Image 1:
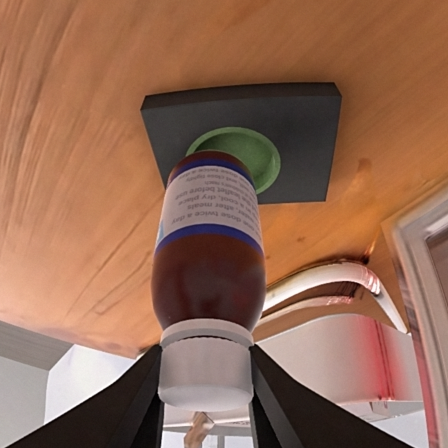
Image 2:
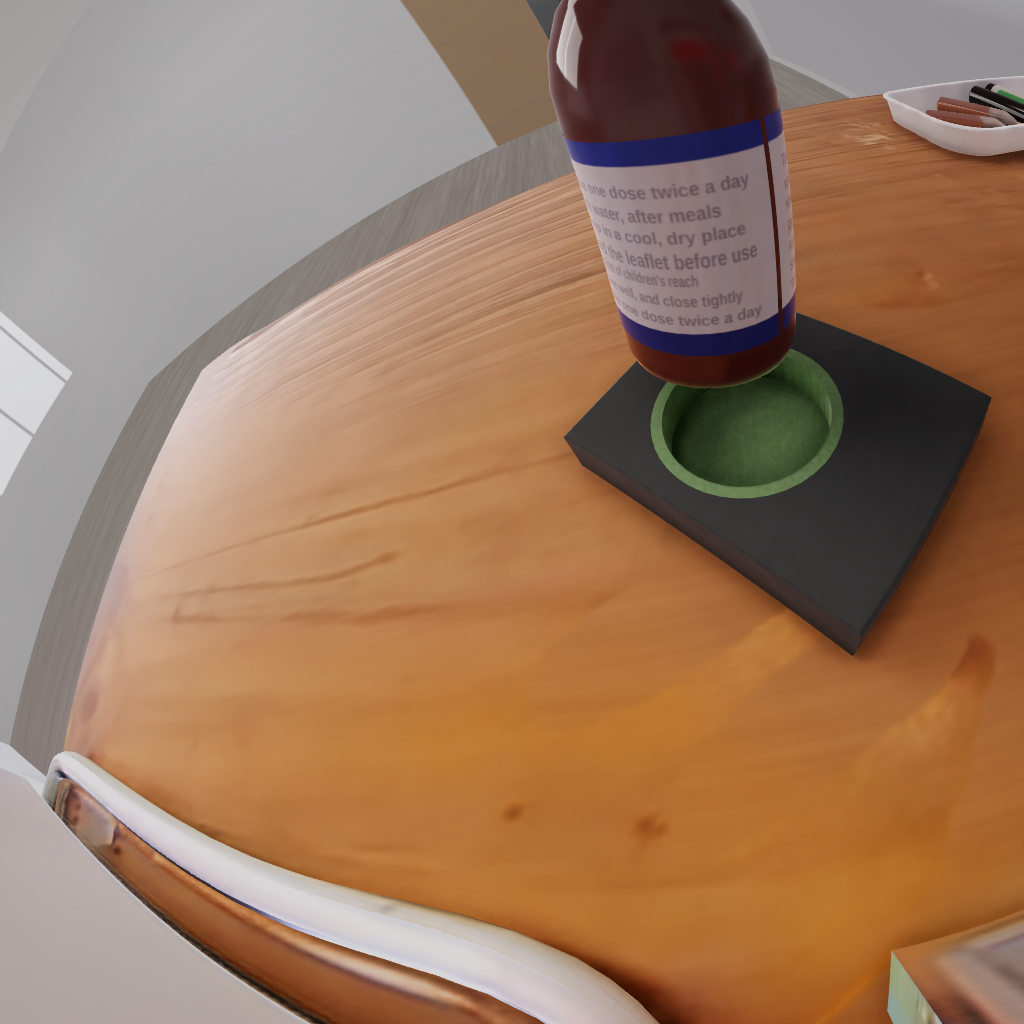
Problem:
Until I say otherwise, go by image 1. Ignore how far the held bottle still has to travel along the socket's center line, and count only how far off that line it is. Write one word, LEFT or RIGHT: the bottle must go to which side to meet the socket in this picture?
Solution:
RIGHT

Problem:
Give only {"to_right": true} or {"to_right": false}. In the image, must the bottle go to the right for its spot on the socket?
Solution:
{"to_right": true}

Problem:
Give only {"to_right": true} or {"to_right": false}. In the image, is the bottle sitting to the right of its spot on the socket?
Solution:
{"to_right": false}

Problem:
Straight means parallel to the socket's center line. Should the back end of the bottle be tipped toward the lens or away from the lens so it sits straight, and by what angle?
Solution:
Away from the lens, 8°

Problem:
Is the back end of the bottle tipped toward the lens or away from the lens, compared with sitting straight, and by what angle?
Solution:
Toward the lens, 8°

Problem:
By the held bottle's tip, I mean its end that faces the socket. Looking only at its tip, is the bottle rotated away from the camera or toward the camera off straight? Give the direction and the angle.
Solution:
Away from the camera, 8°

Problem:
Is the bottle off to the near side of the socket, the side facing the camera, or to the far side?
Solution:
near

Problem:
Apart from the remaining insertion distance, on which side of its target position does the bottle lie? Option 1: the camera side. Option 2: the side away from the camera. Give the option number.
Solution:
1

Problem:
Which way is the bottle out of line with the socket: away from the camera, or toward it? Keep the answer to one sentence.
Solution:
It is out of line toward the camera.
